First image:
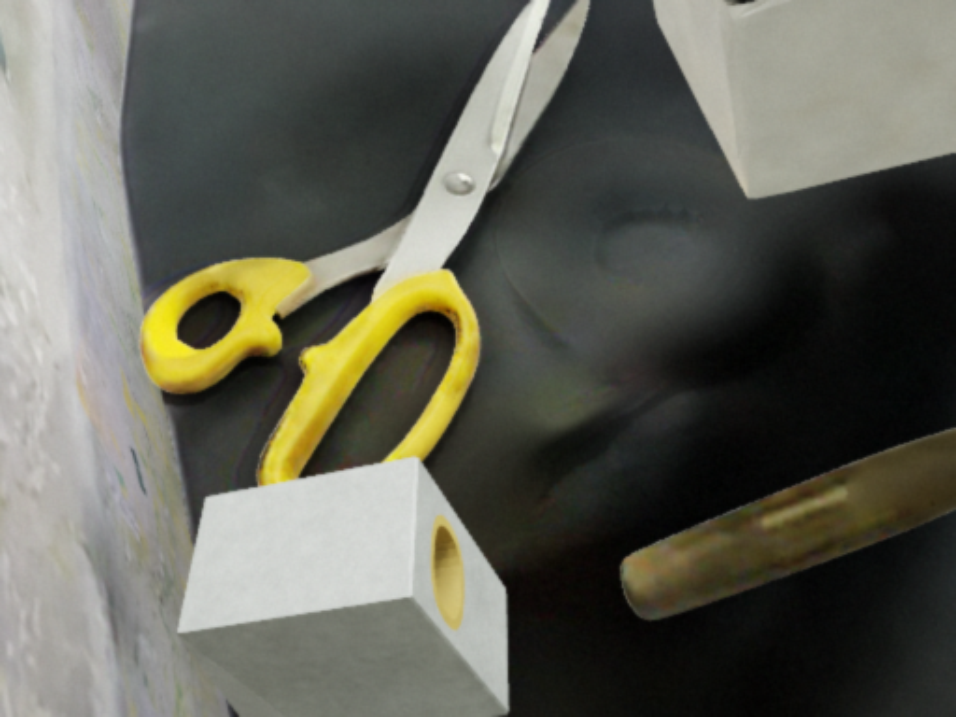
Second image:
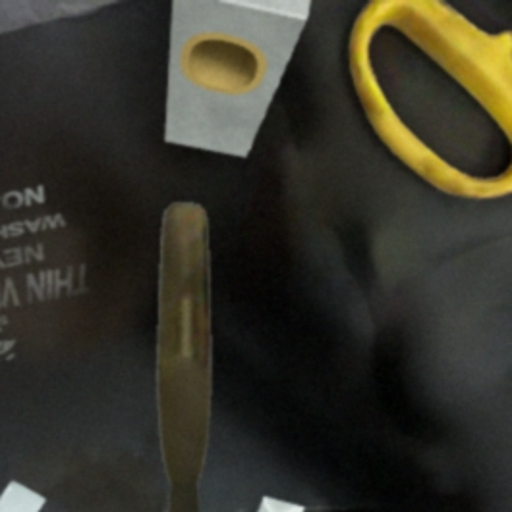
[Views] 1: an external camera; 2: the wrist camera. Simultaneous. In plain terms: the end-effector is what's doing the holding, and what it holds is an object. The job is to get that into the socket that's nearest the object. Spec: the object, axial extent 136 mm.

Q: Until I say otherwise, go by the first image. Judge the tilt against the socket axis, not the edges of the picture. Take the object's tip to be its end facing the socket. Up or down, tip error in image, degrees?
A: Down 12°
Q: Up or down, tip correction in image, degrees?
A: Up 12°
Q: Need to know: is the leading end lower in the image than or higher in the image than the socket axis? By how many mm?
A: 8.6 mm lower
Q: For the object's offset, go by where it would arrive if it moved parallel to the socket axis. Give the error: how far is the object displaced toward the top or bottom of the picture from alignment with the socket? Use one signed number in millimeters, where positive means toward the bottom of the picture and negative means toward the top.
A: +8.6 mm
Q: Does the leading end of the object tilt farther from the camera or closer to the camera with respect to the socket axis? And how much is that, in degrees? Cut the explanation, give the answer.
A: 6° farther
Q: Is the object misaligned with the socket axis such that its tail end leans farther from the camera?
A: No
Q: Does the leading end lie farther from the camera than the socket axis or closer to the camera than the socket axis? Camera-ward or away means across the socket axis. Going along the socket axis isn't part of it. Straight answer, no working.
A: Farther
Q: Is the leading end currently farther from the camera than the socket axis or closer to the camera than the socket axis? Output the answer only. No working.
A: Farther
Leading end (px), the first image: [628, 592]
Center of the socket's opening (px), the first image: [448, 571]
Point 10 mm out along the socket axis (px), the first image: [500, 563]
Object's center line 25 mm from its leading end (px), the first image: [759, 542]
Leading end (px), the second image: [184, 209]
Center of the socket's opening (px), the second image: [222, 66]
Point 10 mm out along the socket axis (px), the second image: [216, 107]
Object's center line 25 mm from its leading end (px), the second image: [184, 297]
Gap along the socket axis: 30.7 mm
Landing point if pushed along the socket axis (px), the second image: [202, 96]
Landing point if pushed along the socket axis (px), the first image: [468, 616]
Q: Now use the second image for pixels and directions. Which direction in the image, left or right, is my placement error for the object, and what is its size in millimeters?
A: Left, 3.9 mm
